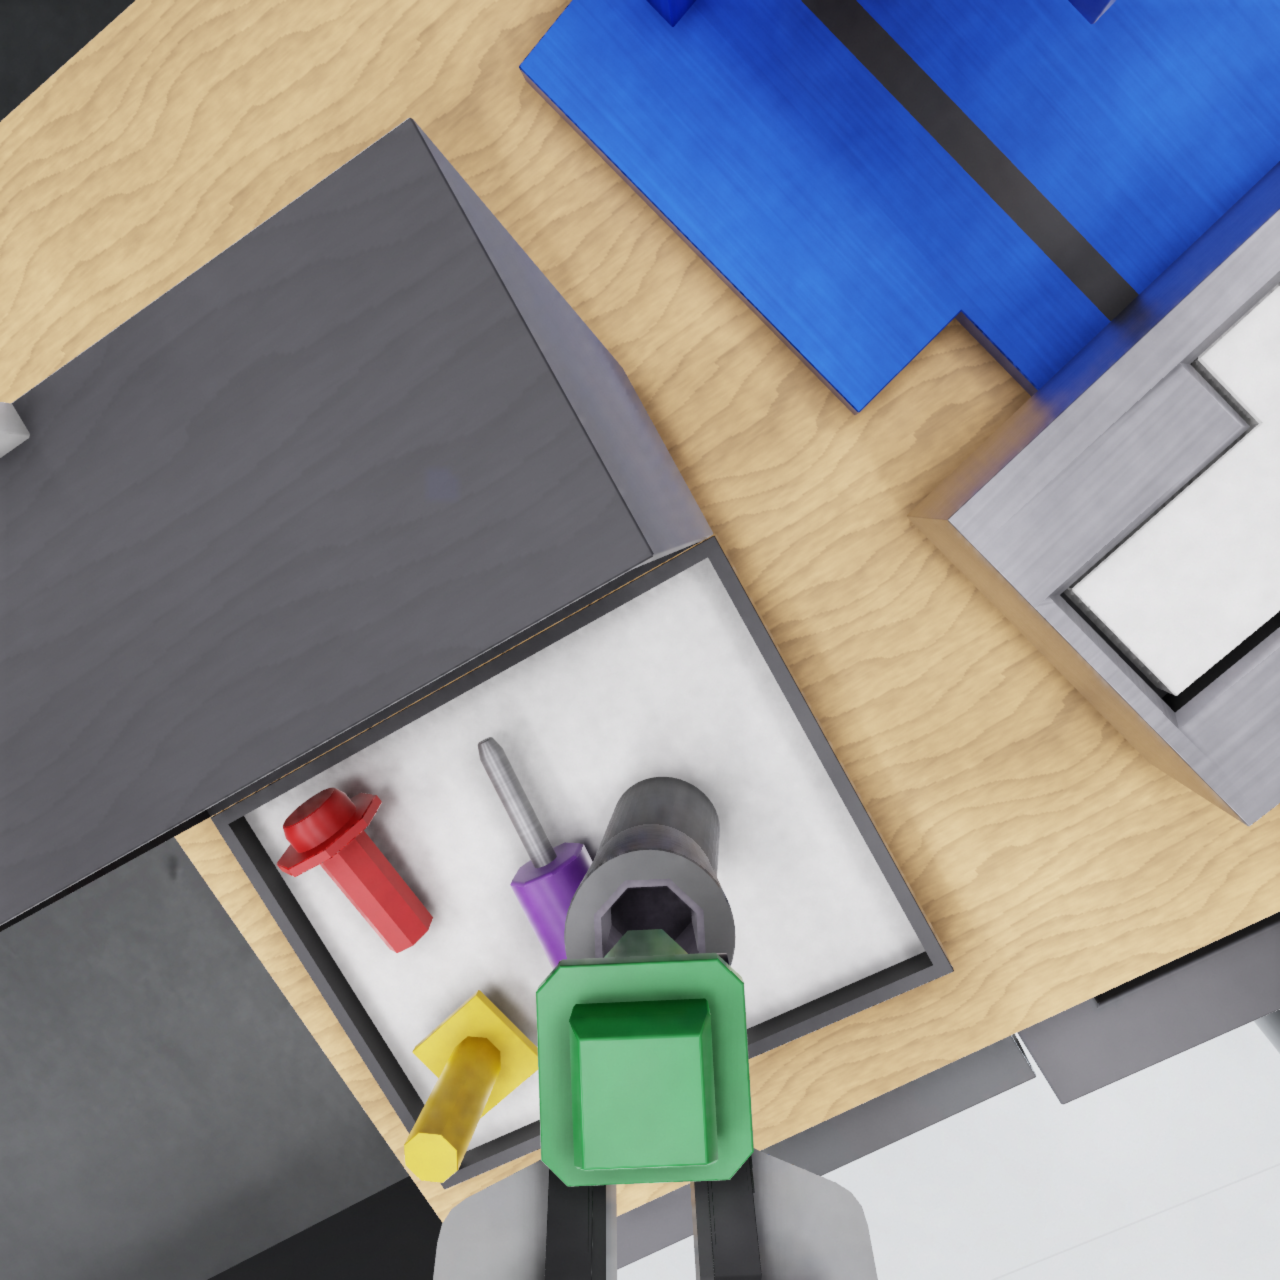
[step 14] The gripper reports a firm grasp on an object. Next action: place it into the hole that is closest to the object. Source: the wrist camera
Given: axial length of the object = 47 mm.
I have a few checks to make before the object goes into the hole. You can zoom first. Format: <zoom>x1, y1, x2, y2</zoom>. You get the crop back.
<zoom>550, 800, 840, 1090</zoom>
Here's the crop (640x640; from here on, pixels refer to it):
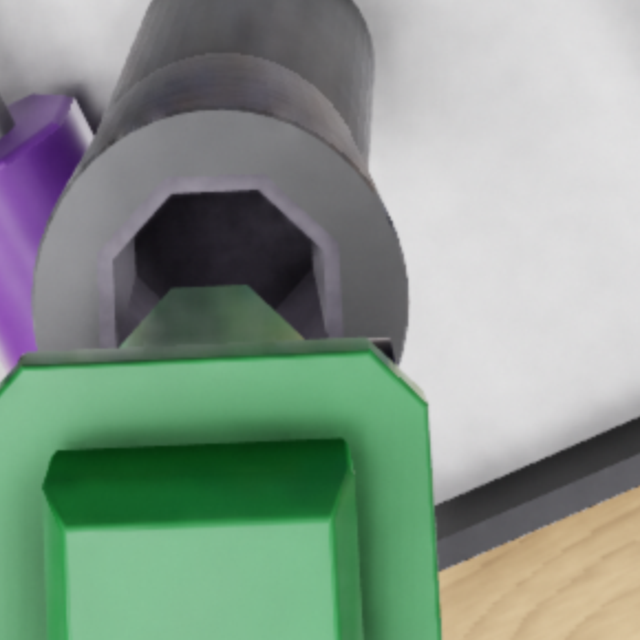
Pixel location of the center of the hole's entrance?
[219, 300]
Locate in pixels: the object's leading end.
[213, 380]
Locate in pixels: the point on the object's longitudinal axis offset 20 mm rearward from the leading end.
[210, 473]
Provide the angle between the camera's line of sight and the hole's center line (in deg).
12°
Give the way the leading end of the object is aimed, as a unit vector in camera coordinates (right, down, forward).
[0.02, 0.11, 0.99]
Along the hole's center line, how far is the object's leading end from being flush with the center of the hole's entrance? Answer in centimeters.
Hard to tell when looking along the axis: probably 0.00 to 1.60 cm. A look from the side would settle it.
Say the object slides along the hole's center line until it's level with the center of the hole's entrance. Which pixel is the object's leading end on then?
[215, 344]
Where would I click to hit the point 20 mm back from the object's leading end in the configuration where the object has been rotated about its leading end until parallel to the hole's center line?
[209, 467]
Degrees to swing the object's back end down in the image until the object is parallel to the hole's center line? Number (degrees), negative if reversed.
-1
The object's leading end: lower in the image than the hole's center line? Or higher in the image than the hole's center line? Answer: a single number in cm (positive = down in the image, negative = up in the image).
+0.32
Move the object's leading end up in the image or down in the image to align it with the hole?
Up
